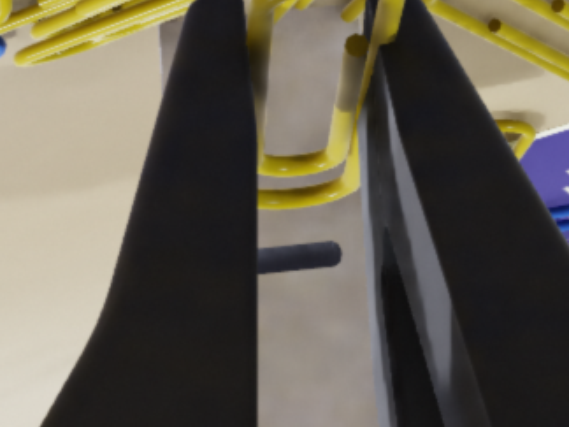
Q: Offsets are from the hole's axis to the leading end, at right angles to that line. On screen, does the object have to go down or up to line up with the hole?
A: Up

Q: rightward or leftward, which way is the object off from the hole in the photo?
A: rightward

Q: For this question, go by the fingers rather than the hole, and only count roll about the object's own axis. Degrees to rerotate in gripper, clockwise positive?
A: +2°

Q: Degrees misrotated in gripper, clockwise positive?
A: -2°

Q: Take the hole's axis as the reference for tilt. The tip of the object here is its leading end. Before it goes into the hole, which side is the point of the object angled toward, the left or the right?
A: It's angled toward the left.

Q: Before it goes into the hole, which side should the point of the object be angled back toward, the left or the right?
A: It should be angled back toward the right.

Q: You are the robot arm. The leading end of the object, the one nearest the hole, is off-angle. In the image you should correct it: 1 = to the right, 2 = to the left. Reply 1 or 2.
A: 1
